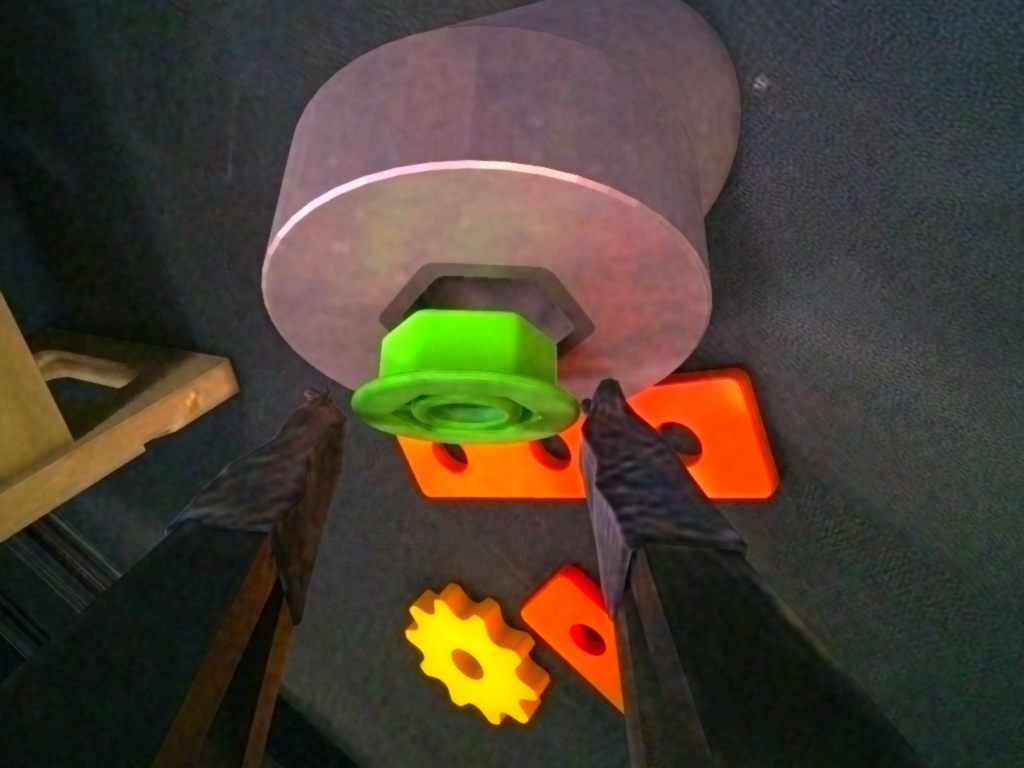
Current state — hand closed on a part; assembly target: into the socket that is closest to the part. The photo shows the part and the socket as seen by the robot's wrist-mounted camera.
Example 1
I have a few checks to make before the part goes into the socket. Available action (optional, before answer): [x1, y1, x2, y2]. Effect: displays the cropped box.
[310, 170, 630, 490]
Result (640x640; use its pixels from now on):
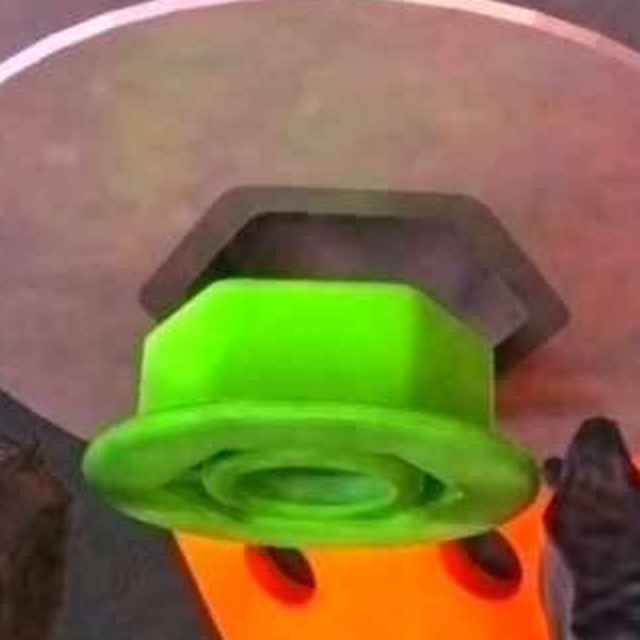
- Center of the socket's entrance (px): [354, 309]
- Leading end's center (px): [319, 342]
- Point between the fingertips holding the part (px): [312, 455]
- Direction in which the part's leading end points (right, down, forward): [0.02, -0.95, 0.32]
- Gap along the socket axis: 4.4 mm
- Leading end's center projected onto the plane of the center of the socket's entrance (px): [322, 295]
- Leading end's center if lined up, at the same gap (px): [351, 355]
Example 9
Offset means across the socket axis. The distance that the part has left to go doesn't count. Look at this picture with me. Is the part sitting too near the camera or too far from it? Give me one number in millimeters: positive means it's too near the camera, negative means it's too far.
+1.7 mm
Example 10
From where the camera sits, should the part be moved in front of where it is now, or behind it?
behind
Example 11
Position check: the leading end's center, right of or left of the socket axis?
Left
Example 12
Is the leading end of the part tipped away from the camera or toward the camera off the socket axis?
Toward
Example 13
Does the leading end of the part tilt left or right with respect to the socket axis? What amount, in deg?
Left, 1°
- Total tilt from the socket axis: 11°
